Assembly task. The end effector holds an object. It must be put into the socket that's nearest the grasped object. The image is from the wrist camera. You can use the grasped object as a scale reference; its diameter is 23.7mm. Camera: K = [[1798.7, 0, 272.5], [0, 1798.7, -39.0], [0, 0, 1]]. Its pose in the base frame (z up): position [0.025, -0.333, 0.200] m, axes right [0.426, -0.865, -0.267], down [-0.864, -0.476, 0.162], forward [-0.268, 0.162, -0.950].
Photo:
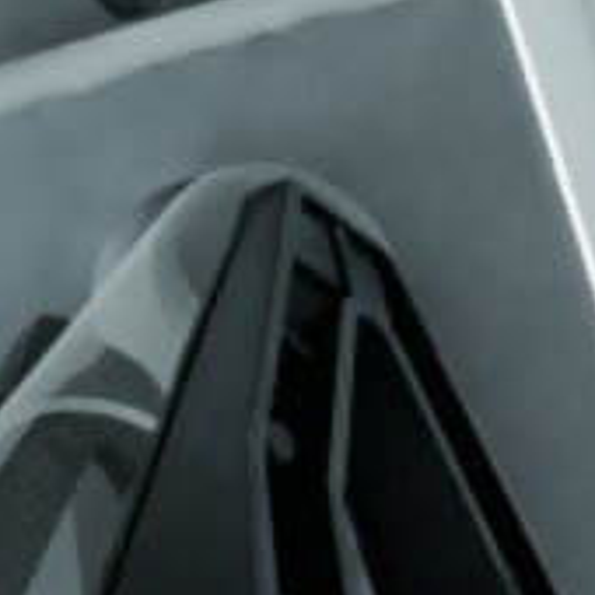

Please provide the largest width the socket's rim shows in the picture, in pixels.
289 px

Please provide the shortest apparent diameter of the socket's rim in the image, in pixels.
258 px

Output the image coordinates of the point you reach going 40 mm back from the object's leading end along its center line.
(103,543)

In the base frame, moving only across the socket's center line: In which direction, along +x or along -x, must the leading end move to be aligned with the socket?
-x

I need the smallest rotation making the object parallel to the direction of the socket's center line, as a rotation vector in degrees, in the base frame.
[-1, 8, 0]

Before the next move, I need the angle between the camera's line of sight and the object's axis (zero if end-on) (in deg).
33°

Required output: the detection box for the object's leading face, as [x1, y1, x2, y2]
[151, 162, 402, 402]

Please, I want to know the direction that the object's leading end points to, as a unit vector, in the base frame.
[0.14, 0.02, -0.99]

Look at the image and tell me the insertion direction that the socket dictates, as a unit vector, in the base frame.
[0.00, 0.00, -1.00]

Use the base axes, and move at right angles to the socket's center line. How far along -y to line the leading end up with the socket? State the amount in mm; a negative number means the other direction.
-3.0

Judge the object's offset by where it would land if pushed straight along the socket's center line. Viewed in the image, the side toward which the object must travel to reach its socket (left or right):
Left

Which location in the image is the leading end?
(274,284)

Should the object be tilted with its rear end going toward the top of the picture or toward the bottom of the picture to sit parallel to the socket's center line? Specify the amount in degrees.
Up, 8°

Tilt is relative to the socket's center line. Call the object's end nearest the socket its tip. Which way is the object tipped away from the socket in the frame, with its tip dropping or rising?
rising

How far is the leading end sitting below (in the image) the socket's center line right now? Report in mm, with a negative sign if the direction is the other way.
-5.2

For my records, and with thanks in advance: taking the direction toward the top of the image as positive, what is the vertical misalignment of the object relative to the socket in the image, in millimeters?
+5.2 mm

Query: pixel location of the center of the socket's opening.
(226,316)

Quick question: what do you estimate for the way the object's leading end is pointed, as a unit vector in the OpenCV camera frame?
[0.30, -0.29, 0.91]

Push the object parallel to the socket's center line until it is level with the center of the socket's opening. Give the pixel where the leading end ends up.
(287,268)

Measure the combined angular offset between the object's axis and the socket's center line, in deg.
8°
